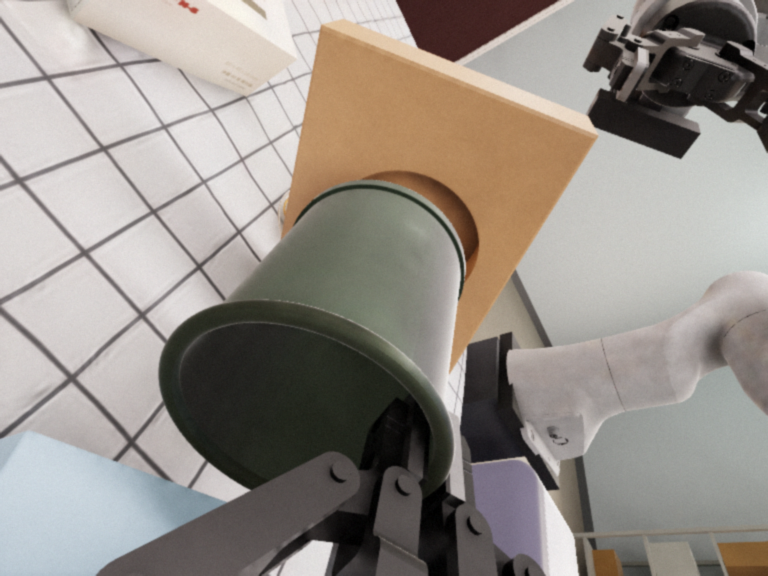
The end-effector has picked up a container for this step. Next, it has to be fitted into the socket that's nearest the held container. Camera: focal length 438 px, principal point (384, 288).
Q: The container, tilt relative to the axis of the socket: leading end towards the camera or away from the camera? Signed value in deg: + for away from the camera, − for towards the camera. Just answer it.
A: 1
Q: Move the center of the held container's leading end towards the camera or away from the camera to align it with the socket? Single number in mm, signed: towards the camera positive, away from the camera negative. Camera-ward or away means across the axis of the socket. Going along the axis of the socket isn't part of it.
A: -10.6
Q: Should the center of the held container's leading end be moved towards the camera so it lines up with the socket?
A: no
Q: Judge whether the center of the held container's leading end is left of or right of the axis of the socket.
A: left
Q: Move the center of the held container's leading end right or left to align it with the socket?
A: right
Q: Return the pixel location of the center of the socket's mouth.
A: (401, 243)
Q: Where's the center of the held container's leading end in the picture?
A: (376, 264)
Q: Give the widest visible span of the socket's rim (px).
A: 152
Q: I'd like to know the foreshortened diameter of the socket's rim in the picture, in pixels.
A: 131
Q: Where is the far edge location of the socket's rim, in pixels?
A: (378, 297)
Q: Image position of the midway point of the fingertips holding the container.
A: (419, 432)
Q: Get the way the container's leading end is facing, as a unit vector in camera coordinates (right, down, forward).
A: [0.22, -0.55, 0.81]
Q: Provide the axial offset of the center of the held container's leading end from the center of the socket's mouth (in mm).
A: 44.0
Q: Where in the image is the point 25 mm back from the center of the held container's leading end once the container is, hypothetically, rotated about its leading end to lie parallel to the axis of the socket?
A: (361, 295)
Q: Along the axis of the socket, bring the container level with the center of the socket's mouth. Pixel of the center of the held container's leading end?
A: (395, 223)
